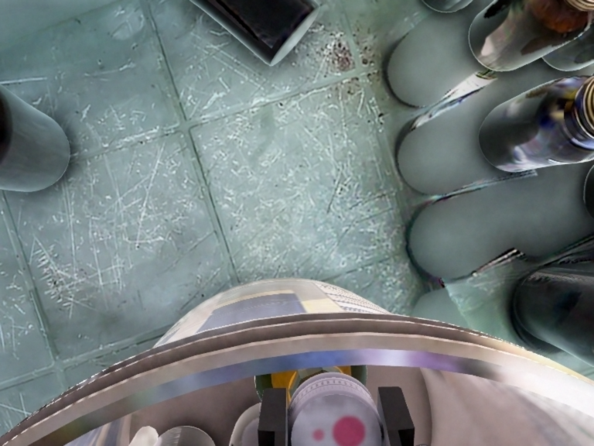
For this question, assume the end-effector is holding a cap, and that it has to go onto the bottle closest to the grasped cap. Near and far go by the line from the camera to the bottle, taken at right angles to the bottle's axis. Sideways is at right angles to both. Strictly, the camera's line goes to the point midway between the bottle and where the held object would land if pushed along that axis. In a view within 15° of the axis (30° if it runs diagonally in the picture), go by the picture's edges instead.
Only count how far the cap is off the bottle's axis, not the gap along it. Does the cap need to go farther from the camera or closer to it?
Farther from the camera, by 4.6 mm.

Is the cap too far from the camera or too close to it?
Too close to the camera, by 4.6 mm.

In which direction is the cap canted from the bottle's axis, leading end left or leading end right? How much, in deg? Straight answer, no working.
right, 5.1 degrees

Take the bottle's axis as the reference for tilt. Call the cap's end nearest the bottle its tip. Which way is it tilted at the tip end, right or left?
right

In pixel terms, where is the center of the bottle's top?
(322, 401)

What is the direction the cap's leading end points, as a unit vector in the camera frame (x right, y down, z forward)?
[-0.01, -0.01, 1.00]

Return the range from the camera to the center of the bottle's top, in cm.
22.2 cm

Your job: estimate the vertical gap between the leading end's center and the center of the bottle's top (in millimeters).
30.3 mm

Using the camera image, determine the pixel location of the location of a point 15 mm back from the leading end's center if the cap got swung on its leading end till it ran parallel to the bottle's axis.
(339, 433)

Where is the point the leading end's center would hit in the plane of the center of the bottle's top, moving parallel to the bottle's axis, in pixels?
(319, 389)
